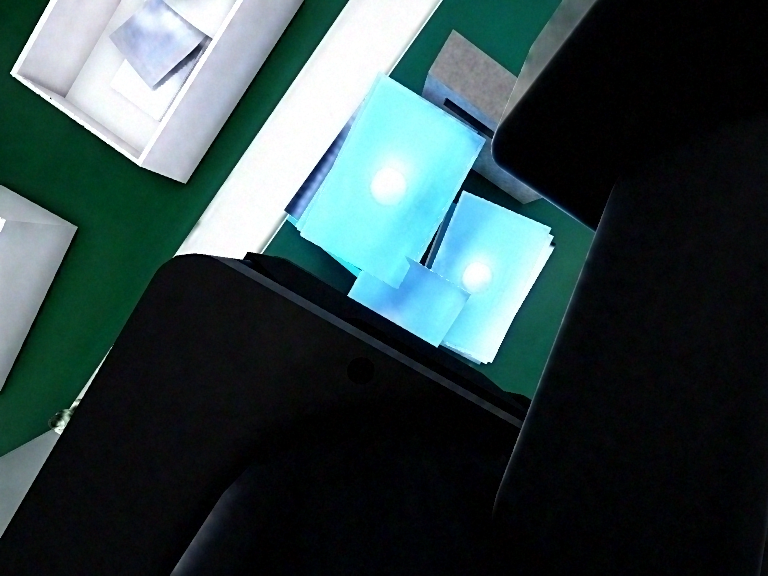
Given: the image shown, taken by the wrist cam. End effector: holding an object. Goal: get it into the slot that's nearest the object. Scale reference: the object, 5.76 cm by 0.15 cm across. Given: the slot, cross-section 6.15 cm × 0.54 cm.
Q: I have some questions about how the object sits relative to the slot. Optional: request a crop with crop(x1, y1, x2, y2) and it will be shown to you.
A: crop(310, 50, 690, 430)
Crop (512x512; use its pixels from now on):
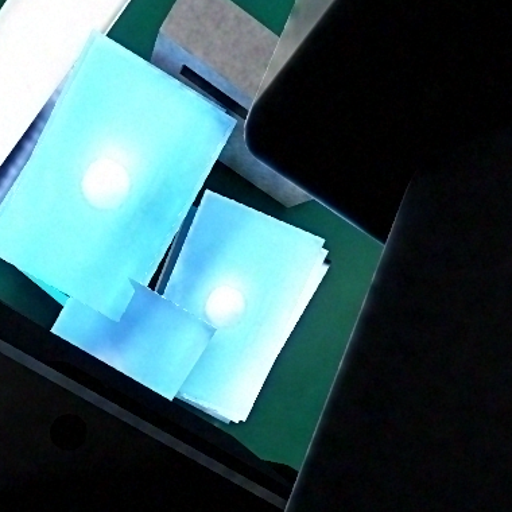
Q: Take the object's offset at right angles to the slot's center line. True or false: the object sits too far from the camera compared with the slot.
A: True
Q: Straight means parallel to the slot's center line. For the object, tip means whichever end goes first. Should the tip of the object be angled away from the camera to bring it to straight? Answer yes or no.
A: yes
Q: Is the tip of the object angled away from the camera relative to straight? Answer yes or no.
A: no
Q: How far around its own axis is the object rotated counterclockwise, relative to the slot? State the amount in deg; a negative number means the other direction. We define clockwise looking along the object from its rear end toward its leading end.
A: 1
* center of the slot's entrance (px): [249, 117]
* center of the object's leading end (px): [156, 292]
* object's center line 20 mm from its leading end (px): [130, 335]
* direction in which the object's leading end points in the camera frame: [0.50, -0.86, -0.12]
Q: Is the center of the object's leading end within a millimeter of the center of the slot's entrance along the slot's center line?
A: no
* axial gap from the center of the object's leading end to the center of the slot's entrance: 72.8 mm
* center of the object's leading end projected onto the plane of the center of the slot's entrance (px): [260, 127]
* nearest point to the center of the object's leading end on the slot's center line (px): [144, 284]
